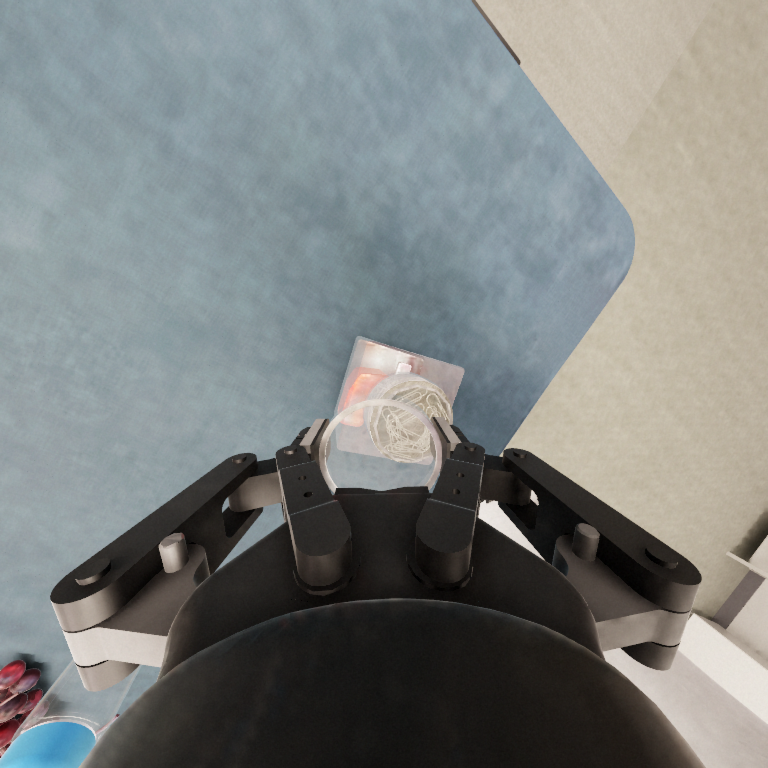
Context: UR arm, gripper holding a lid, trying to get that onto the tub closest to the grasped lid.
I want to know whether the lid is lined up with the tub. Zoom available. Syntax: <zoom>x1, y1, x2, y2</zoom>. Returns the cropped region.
<zoom>230, 250, 530, 550</zoom>
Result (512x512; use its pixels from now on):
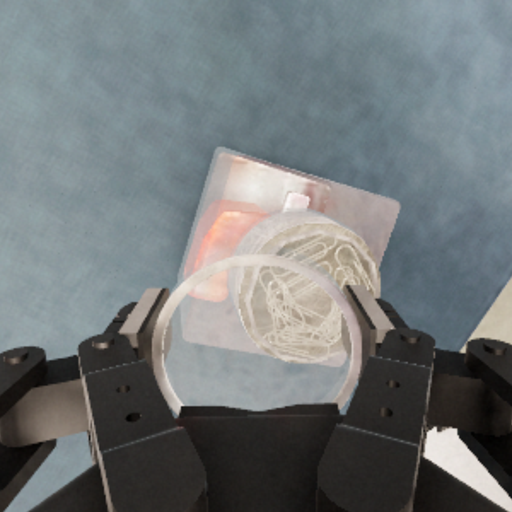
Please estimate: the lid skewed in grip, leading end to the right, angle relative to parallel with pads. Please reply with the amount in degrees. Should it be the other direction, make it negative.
0
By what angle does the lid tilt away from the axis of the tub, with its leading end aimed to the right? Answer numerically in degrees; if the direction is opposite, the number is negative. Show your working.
Leading end at (257, 337)
10 mm back along its center line: (257, 353)
If it were straight, that would be at (264, 352)
The difference has a component of 6.5 px to the left
At about 3.35 px/mm, that's 6.5 / 3.35 = 1.9 mm
Its back end leans asin(1.9 / 10) = 11° that way, so its leading end points to the right
Final answer: +11
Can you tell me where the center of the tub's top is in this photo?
(315, 299)
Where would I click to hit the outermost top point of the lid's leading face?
(257, 243)
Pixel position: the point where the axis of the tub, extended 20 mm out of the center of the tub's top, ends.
(334, 320)
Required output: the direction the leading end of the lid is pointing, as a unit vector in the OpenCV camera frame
[-0.02, -0.22, 0.98]
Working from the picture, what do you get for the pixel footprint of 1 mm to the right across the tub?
2.5
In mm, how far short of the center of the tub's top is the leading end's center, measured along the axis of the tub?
26.8 mm
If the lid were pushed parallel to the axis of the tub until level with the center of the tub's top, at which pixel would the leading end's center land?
(242, 305)
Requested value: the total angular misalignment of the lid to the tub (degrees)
11 deg
